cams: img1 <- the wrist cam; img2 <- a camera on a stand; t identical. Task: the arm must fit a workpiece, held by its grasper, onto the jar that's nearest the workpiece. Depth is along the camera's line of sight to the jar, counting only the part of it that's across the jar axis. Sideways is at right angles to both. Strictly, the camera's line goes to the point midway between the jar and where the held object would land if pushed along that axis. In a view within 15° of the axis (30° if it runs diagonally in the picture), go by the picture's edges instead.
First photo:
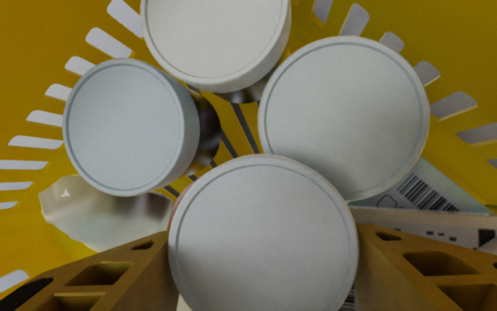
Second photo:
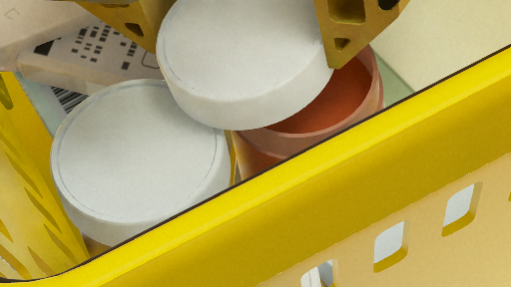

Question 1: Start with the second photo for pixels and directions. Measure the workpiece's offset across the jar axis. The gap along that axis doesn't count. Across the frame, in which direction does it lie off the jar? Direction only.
left

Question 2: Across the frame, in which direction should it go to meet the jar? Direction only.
right

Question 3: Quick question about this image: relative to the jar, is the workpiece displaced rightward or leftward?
It's displaced leftward.

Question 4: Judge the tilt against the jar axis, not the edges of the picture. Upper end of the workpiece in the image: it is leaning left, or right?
left

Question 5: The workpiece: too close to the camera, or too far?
Too far

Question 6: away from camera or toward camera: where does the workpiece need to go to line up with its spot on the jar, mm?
toward camera, 3 mm

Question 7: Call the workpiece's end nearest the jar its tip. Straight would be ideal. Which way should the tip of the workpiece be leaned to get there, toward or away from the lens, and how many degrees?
Away from the lens, 3°
